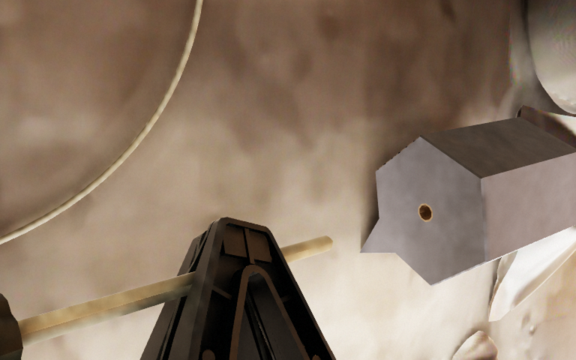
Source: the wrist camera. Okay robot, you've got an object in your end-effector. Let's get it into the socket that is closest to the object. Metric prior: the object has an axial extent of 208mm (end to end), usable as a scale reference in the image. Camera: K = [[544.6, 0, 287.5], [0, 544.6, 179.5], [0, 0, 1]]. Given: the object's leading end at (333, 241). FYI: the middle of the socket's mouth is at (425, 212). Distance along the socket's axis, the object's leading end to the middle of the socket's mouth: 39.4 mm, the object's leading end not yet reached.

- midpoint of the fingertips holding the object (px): (238, 239)
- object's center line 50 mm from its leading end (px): (172, 288)
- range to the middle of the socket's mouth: 16.9 cm
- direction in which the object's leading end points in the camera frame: [0.65, -0.09, 0.75]
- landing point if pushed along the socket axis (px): (435, 209)
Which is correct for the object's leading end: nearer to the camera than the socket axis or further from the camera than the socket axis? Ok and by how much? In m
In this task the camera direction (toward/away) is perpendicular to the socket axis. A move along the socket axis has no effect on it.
nearer, 0.0041 m
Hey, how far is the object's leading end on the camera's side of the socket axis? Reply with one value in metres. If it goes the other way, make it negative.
+0.0041
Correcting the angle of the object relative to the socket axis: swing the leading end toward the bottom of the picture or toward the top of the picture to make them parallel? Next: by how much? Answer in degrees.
0°
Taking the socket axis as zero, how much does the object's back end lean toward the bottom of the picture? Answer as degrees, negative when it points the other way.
0
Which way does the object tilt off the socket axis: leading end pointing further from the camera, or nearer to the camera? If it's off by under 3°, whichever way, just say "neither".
further
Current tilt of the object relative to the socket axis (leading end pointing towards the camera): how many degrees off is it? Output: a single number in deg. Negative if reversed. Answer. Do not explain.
-15
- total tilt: 15°
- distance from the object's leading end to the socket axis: 0.0041 m
